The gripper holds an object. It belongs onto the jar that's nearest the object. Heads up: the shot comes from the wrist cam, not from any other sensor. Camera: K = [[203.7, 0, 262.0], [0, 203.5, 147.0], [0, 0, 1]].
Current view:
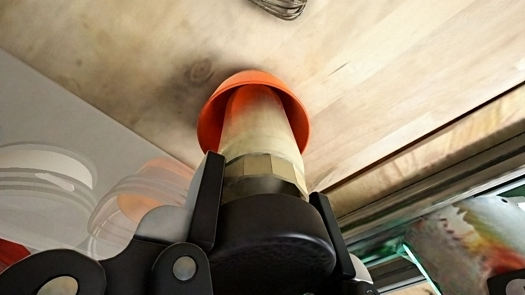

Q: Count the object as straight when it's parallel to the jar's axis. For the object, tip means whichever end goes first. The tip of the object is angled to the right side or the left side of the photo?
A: It is angled to the left side.
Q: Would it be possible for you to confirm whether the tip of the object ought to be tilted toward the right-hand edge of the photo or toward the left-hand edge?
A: It ought to be tilted toward the right-hand edge.
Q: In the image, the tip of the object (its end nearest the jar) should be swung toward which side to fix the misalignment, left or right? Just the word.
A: right
